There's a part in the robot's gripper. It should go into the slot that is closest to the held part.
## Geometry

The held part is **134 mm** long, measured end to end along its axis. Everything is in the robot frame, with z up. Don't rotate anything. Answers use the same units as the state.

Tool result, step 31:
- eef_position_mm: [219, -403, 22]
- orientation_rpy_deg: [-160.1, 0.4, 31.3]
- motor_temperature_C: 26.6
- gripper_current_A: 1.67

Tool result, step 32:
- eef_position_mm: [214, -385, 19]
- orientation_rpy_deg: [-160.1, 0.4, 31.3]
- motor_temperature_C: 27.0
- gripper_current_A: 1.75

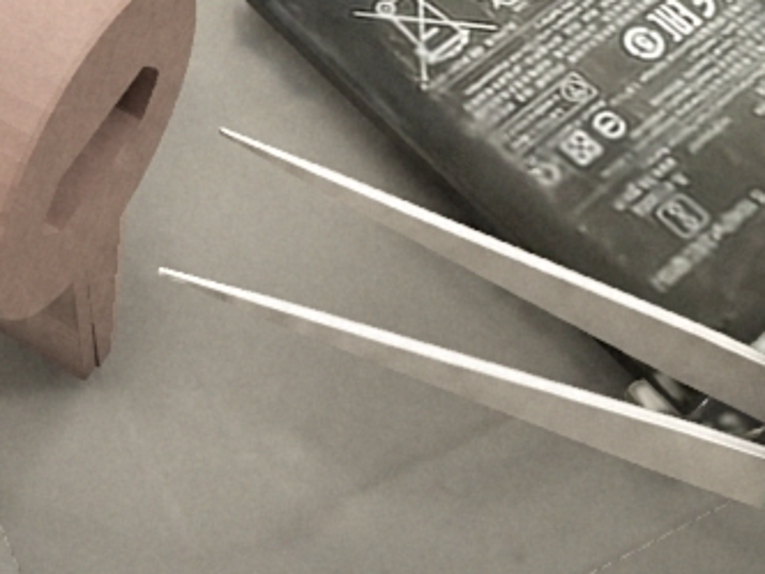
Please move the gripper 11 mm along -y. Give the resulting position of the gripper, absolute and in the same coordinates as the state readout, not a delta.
[214, -396, 19]
